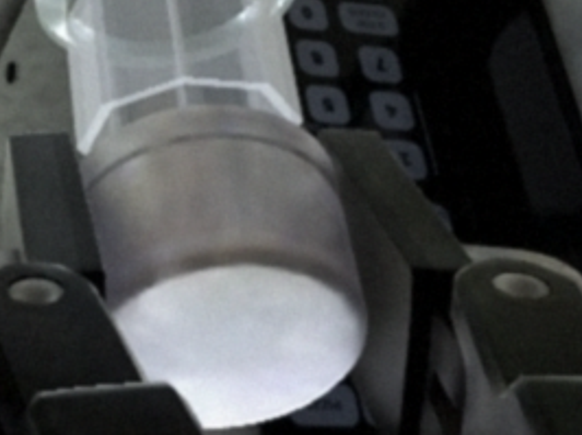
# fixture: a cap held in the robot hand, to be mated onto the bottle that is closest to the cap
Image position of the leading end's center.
(198, 195)
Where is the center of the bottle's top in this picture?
(188, 136)
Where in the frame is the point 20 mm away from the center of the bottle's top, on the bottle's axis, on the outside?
(213, 293)
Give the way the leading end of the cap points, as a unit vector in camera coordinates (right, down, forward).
[-0.03, -0.67, 0.74]
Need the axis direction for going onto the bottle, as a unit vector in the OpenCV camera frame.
[-0.06, -0.82, 0.57]
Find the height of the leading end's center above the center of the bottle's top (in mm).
6.2
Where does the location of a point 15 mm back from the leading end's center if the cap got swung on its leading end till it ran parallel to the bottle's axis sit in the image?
(217, 315)
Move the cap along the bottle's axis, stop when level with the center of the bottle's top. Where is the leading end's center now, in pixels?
(191, 149)
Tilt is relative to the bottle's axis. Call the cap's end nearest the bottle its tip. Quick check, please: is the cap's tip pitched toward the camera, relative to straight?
No
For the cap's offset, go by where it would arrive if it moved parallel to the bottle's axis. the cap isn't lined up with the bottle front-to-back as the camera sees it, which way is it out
back, away from the camera
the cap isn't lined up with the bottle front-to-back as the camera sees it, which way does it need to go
forward, toward the camera
